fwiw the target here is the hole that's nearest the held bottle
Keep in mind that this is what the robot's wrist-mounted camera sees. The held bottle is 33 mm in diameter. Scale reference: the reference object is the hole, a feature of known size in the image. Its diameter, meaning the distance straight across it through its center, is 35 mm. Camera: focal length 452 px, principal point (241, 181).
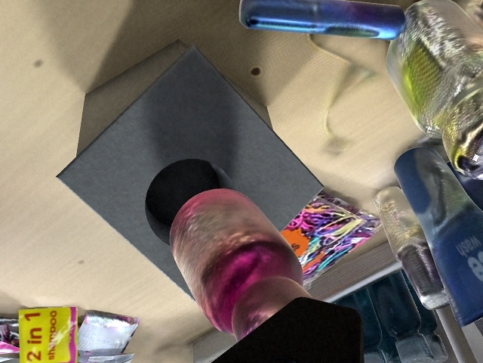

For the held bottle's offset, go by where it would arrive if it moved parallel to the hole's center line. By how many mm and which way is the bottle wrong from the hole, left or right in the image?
5.7 mm right
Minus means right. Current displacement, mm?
-5.7 mm
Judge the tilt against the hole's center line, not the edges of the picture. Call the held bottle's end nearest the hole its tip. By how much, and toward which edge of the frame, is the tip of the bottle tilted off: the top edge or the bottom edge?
12° toward the top edge
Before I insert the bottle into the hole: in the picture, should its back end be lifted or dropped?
Lifted
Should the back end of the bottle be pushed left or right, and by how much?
Left, 7°
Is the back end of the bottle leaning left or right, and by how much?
Right, 7°
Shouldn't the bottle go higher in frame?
Yes
